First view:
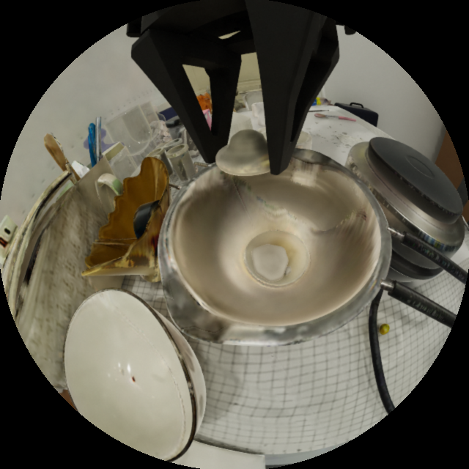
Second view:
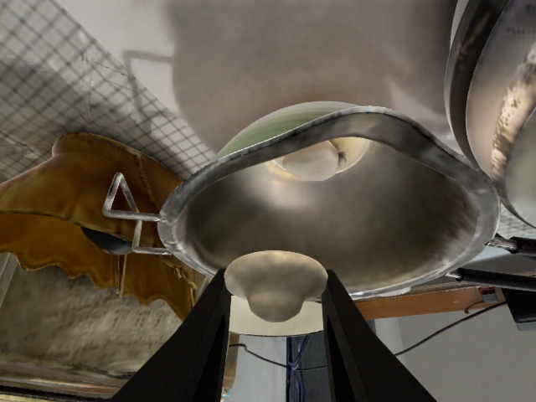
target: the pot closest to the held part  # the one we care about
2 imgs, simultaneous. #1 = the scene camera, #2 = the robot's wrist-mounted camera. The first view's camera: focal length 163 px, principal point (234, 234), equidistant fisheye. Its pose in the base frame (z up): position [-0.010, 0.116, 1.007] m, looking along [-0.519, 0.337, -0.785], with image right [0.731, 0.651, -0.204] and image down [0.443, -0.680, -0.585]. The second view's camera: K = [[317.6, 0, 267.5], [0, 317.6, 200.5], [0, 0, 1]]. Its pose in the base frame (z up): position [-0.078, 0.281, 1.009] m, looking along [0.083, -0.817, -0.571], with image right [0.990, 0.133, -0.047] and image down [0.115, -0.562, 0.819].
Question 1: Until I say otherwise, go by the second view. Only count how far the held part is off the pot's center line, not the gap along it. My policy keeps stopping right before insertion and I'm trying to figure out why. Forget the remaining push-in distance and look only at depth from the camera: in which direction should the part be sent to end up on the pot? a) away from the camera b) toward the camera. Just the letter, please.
a
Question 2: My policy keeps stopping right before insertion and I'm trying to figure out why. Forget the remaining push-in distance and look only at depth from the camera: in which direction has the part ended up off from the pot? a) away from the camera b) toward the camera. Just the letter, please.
b
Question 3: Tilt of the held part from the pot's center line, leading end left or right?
left
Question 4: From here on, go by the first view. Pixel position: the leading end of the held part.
(250, 160)
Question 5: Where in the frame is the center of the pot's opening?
(274, 203)
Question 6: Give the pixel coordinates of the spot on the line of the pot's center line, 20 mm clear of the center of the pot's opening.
(272, 170)
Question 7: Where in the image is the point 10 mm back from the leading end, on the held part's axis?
(247, 143)
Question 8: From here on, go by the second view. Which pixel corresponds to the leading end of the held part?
(275, 271)
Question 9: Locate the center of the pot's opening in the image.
(321, 247)
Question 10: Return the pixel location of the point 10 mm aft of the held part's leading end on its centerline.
(275, 298)
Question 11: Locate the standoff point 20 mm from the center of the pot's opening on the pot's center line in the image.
(323, 296)
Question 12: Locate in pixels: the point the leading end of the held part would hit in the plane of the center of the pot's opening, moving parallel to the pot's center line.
(277, 232)
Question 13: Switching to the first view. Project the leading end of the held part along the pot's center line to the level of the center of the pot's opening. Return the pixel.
(254, 183)
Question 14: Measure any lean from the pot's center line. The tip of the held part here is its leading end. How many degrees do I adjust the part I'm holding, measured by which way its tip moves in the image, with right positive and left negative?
2°
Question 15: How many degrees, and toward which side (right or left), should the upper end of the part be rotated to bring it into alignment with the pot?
2° to the left
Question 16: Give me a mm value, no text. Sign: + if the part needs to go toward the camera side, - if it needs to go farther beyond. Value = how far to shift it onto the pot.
19.3
